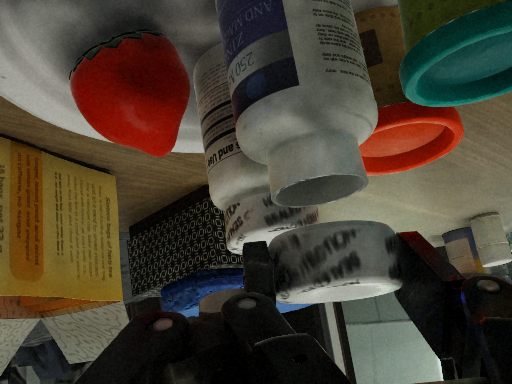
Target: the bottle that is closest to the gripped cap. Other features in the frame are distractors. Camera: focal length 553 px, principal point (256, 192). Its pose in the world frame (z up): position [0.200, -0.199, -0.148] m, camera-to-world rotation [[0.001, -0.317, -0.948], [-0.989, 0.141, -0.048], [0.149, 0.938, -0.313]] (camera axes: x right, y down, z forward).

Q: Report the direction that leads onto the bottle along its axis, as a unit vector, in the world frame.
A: [0.00, 0.00, -1.00]

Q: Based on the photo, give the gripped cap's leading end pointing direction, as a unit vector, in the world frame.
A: [0.00, -0.07, -1.00]

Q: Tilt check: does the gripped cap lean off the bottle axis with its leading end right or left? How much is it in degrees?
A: 4° right

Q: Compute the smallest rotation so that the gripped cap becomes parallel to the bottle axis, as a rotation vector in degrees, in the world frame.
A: [4, 0, 0]

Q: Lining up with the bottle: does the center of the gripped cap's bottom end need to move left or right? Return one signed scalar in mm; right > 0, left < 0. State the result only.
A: -1

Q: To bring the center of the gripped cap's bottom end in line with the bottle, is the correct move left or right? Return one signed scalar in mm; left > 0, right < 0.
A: 1
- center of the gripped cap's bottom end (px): (330, 236)
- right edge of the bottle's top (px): (369, 182)
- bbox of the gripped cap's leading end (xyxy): [268, 219, 393, 250]
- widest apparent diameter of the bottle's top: 99 px
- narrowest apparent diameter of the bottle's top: 29 px
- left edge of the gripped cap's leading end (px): (268, 243)
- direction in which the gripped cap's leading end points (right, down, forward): [-0.08, -0.95, 0.31]
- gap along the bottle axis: 15 mm
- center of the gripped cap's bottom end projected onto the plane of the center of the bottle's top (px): (321, 191)
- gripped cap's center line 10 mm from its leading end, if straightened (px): (336, 268)
